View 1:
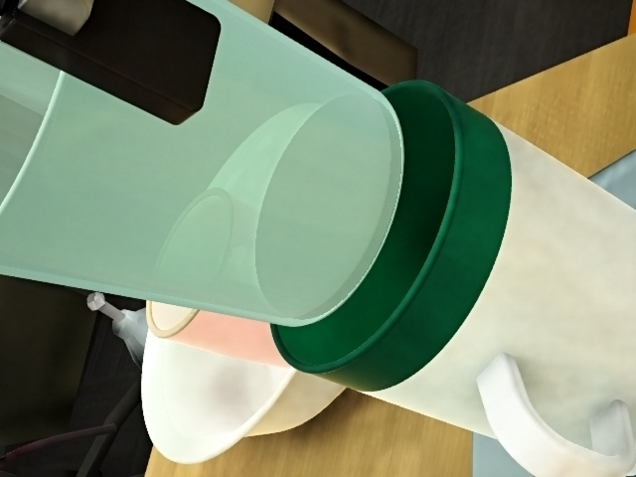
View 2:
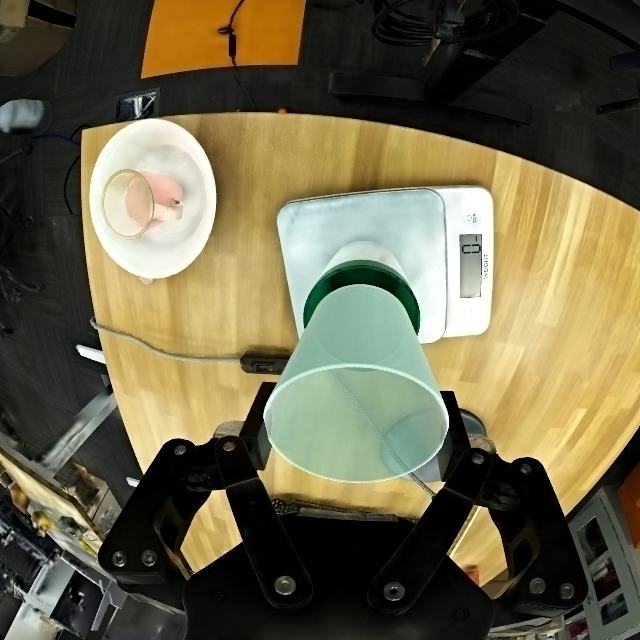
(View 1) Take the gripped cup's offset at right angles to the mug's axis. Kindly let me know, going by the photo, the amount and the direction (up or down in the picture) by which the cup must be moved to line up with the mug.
Down, 0.7 mm
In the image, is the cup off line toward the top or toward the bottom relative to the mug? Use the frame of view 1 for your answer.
Toward the top
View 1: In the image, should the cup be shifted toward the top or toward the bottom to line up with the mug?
Toward the bottom
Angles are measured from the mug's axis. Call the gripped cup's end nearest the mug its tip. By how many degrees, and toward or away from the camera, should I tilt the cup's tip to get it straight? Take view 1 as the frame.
4 degrees, toward the camera.
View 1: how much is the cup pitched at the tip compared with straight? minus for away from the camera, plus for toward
-4°
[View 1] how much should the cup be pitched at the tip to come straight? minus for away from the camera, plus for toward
+4°
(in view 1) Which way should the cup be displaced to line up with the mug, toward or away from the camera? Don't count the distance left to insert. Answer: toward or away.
toward
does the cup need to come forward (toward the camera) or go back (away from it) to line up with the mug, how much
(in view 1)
forward, 0.8 mm
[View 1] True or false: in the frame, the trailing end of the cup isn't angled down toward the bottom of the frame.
False
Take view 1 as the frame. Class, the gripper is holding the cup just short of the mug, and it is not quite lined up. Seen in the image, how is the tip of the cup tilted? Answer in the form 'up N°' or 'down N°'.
up 5°
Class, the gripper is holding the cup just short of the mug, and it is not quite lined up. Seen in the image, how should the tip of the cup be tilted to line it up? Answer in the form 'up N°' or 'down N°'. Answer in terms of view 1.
down 5°
